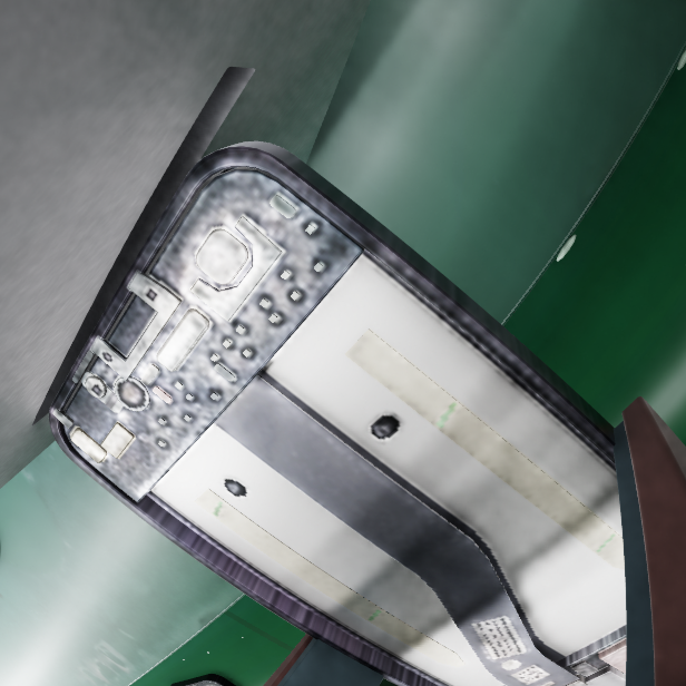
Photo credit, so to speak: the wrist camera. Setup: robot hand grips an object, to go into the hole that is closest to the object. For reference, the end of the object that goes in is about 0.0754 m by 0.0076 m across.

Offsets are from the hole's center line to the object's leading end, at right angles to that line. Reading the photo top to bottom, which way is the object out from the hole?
Toward the bottom
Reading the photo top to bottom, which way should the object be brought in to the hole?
Toward the top
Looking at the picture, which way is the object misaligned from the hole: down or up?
Down
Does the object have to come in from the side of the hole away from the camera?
Yes
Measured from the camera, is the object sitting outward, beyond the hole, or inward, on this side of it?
Outward
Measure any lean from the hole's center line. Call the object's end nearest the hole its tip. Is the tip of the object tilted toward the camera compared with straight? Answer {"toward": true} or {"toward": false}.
{"toward": true}
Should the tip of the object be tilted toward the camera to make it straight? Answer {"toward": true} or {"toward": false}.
{"toward": false}
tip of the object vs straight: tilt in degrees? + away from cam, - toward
-2°
